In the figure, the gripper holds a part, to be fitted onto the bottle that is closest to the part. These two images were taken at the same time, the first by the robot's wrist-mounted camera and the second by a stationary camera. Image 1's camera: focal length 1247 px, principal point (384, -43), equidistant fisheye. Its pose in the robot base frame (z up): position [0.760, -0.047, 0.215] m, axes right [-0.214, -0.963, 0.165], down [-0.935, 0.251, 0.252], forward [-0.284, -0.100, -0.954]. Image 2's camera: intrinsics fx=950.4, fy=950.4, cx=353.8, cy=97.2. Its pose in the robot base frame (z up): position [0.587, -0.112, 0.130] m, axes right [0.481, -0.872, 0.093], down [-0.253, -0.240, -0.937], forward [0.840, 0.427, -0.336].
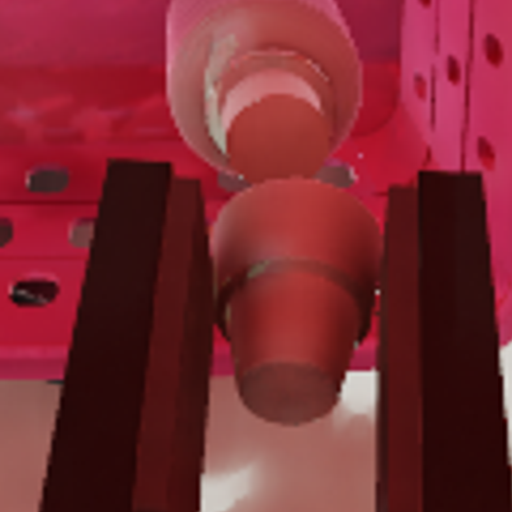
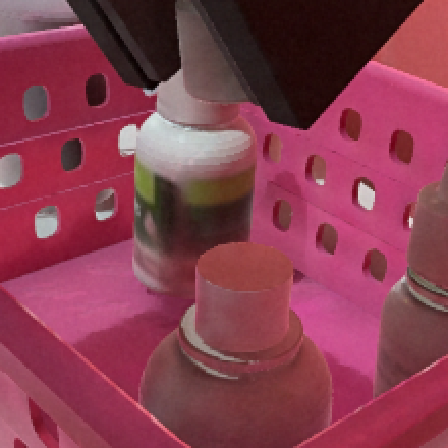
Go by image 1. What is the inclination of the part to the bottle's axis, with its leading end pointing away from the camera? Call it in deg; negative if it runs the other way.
-11

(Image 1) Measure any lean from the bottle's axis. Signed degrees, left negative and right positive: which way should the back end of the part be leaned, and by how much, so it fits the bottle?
+10°

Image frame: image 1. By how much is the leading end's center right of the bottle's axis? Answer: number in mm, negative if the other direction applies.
-0.3

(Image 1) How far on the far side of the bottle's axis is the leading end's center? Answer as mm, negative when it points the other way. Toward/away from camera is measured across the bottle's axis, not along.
-0.2

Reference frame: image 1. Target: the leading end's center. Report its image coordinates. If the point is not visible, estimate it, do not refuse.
(297, 243)

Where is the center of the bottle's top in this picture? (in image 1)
(278, 143)

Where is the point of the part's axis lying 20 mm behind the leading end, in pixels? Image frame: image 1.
(290, 367)

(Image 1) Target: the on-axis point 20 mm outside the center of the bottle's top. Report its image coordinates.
(292, 207)

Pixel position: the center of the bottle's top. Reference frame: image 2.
(245, 265)

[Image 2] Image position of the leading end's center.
(256, 75)

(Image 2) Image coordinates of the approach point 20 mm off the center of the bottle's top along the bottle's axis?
(253, 141)

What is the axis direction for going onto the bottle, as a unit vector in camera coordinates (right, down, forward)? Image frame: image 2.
[-0.09, 0.94, 0.34]

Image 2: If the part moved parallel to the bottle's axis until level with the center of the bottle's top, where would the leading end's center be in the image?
(244, 264)

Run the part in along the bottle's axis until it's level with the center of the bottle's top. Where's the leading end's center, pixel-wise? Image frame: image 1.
(275, 142)

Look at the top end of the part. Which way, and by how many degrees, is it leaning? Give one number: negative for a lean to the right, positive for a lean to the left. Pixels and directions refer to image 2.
+15°
